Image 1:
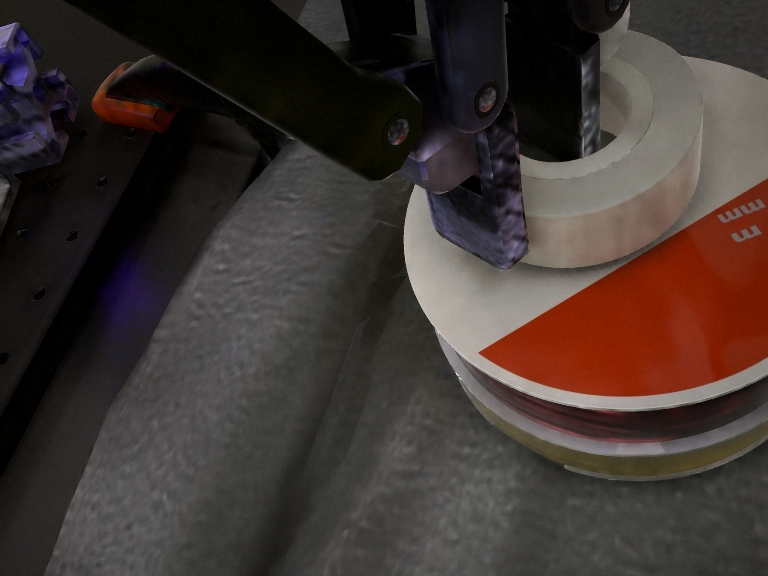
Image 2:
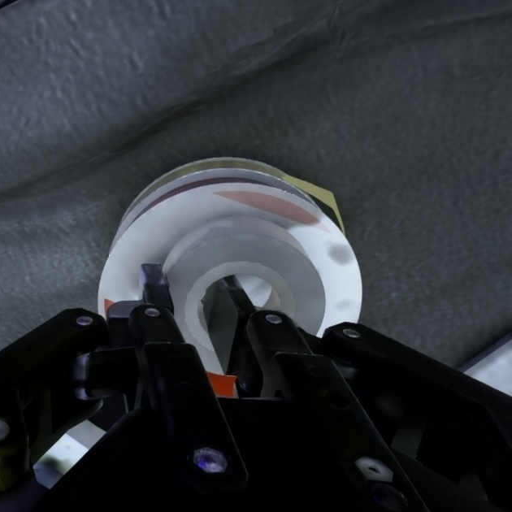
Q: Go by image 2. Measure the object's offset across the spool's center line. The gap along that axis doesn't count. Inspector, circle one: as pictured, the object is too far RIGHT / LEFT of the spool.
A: Right

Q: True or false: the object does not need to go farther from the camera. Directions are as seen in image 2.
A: False
